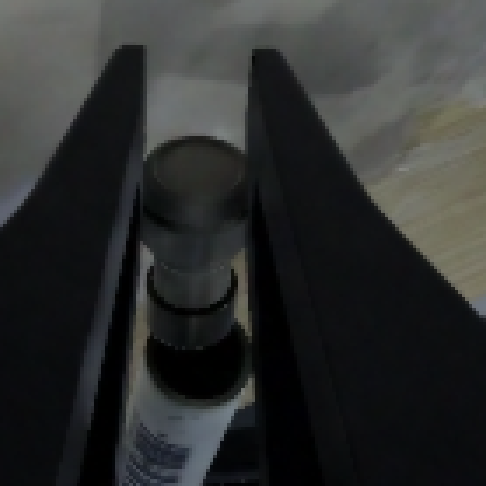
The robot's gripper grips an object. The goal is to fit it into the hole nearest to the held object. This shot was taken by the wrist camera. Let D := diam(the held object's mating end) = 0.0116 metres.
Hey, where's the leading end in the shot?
(189, 315)
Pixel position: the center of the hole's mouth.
(200, 353)
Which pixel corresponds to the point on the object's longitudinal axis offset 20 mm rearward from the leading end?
(196, 196)
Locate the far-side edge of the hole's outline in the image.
(213, 313)
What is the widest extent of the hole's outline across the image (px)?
92 px
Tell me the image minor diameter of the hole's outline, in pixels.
86 px
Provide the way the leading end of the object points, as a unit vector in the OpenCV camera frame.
[-0.08, 0.86, 0.51]
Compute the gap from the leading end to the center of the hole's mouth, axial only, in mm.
6 mm
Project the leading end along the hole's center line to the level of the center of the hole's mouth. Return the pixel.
(182, 337)
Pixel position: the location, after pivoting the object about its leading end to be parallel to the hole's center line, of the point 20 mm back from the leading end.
(217, 233)
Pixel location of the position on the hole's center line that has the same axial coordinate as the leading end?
(207, 332)
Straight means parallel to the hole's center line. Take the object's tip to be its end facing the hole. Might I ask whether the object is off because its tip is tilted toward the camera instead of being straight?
Yes
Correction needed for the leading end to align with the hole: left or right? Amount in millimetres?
Right, 3 mm
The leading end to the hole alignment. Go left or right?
Right
